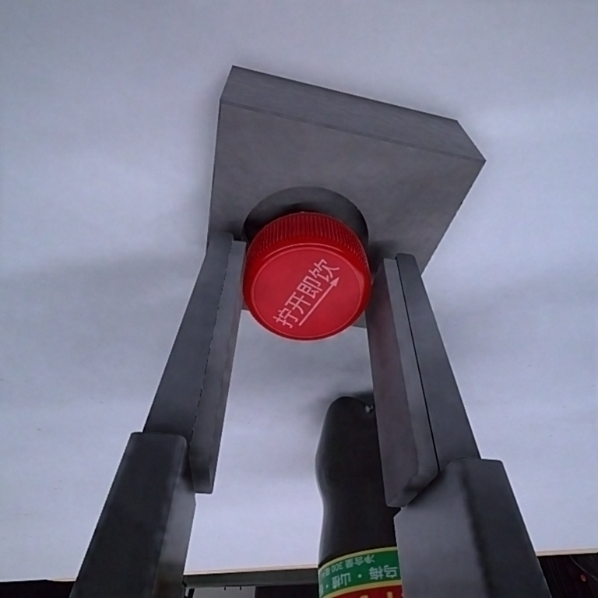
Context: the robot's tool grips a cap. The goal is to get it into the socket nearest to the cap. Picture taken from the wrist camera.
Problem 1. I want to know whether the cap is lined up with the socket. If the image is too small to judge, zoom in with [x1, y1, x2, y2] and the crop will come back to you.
[160, 140, 370, 350]
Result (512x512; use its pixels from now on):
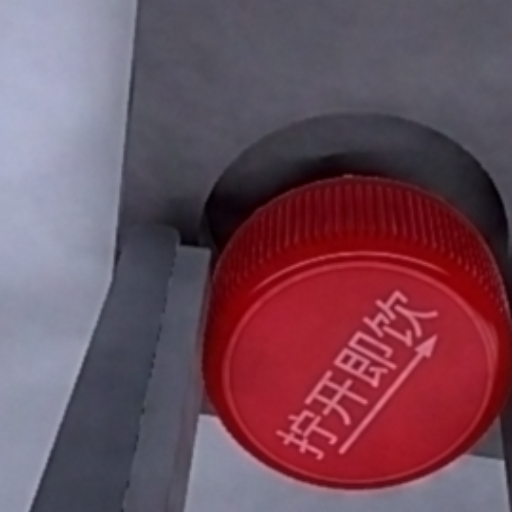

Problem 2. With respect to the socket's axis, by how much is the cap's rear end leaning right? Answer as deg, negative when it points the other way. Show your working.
Leading end at (355, 310)
10 mm back along its center line: (358, 365)
If it were straight, that would be at (357, 377)
The difference has a component of 1.0 px right
At about 10.52 px/mm, that's 1.0 / 10.52 = 0.1 mm
Its rear end leans asin(0.1 / 10) = 1° that way, so its leading end points left
Answer: 1

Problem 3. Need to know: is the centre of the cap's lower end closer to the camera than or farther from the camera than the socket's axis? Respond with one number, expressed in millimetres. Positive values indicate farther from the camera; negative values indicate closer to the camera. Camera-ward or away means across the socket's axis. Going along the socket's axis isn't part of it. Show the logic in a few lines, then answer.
Leading end at (355, 310), socket at (353, 252)
Gap along the axis ≈ 3.9 mm
Pushed straight in, it lands at (354, 286)
Its miss has a component of 33.8 px farther from the camera
Scale that way ≈ 7.73 px/mm
Offset = 33.8 / 7.73 = 4.4 mm
Answer: 4.4

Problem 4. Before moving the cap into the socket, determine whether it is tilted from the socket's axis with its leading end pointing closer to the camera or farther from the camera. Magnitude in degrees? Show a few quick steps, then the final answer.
Leading end at (355, 310)
10 mm back along its center line: (358, 365)
If it were straight, that would be at (357, 377)
The difference has a component of 11.2 px closer to the camera
At about 7.71 px/mm, that's 11.2 / 7.71 = 1.5 mm
Its rear end leans asin(1.5 / 10) = 9° that way, so its leading end points farther from the camera
Answer: Farther, 9 degrees
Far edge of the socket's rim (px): (357, 366)
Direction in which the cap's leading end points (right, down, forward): [-0.01, -0.58, 0.81]
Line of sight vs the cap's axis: 31 degrees
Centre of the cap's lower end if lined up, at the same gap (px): (354, 276)
